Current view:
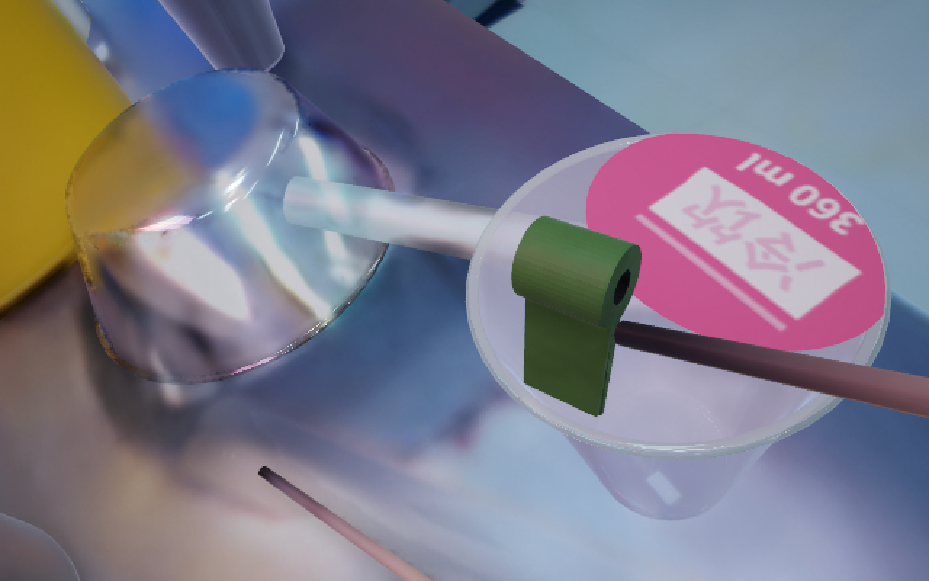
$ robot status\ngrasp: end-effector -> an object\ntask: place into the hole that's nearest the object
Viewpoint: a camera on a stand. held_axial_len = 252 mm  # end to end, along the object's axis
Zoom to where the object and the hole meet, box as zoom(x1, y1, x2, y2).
zoom(510, 220, 770, 480)
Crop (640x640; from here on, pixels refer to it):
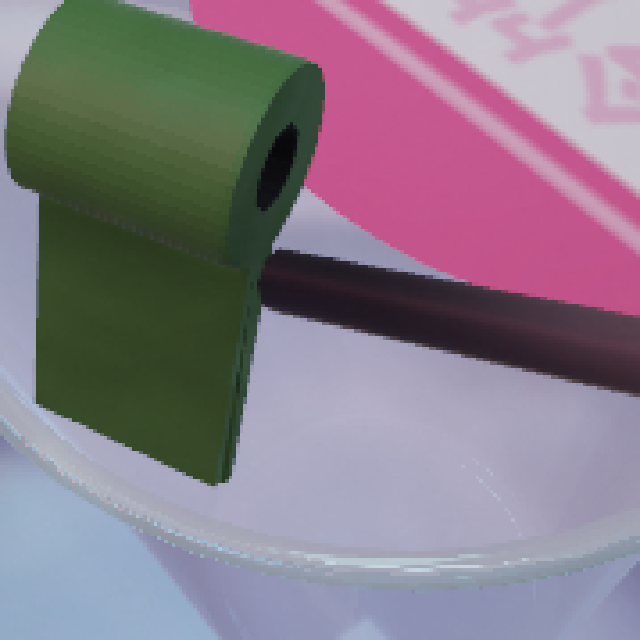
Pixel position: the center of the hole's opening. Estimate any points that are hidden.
(277, 167)
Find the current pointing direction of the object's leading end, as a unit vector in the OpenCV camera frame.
[-0.68, -0.13, 0.72]
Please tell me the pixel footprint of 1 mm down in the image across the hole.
13.0
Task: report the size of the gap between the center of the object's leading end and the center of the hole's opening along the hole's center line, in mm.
4.3 mm
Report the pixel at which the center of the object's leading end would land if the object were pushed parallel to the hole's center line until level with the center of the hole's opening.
(223, 259)
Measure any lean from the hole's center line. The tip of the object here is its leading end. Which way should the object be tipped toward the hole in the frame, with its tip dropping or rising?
rising
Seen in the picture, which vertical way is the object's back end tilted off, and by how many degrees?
Up, 9°
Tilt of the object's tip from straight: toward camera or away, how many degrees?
Away, 17°
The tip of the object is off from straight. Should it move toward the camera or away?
toward
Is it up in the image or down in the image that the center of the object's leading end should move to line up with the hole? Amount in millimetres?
Up, 8.0 mm
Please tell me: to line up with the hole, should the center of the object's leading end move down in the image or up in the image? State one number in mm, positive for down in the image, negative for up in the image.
-8.0
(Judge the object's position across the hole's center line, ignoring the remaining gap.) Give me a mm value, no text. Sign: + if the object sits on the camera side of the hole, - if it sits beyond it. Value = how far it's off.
4.5
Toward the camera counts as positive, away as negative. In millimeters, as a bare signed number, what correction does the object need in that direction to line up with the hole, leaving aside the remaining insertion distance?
-4.5
